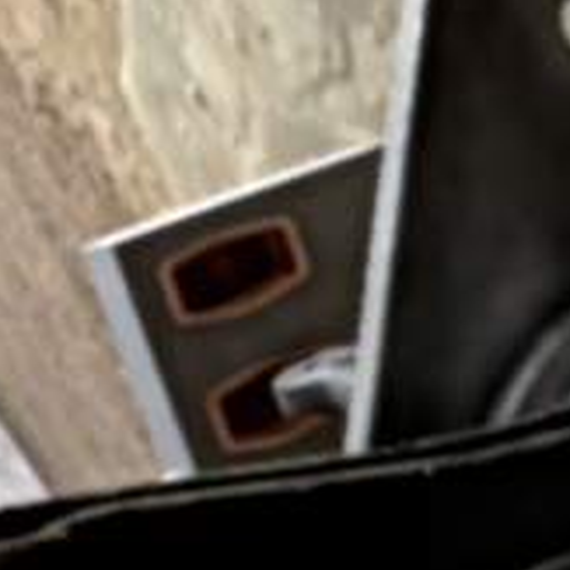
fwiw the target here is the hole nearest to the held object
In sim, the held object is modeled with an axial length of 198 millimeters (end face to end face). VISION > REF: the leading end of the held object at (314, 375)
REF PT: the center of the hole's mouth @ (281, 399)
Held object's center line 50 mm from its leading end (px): (425, 393)
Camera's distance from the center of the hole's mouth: 24.9 cm
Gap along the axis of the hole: 22.1 mm
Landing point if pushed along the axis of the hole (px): (271, 370)
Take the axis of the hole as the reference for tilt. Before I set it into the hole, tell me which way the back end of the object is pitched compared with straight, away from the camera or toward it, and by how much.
Toward the camera by 3.2°
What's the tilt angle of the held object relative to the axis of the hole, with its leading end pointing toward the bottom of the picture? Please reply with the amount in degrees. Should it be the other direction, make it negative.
-0.7
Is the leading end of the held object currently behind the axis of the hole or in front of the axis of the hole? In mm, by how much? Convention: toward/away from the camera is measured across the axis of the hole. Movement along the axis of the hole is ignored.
In front, 2.9 mm
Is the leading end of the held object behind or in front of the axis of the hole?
In front
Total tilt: 3.3 degrees
